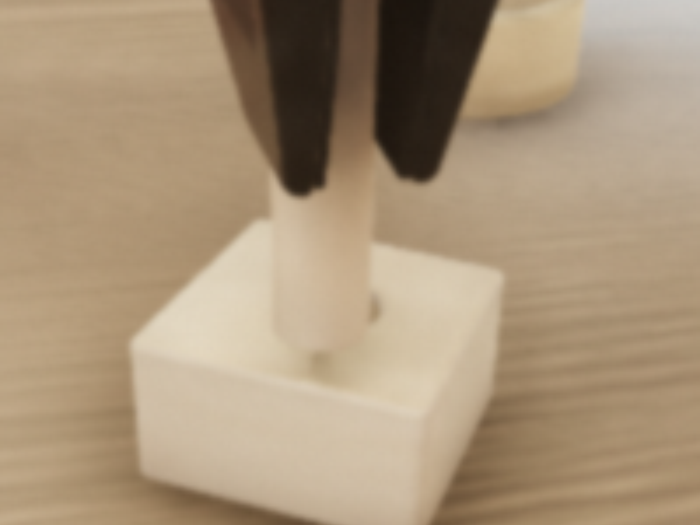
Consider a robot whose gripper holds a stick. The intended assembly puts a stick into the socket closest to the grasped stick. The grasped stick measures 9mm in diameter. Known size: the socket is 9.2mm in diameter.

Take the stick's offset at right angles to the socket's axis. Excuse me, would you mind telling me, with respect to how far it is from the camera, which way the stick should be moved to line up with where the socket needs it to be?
Farther from the camera
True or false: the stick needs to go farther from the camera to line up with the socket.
True
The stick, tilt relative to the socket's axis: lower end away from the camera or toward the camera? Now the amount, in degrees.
3° toward
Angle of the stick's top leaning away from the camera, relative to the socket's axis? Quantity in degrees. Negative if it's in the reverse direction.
3
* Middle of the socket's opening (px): (335,303)
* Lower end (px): (320,329)
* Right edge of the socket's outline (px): (382,304)
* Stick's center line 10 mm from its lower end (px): (321,233)
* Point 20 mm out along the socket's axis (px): (338,118)
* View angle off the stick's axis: 61°
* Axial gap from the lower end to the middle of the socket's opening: 3.2 mm
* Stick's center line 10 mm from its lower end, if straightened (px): (321,235)
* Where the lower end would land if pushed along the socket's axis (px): (320,358)
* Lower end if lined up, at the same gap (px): (335,275)
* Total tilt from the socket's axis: 3°
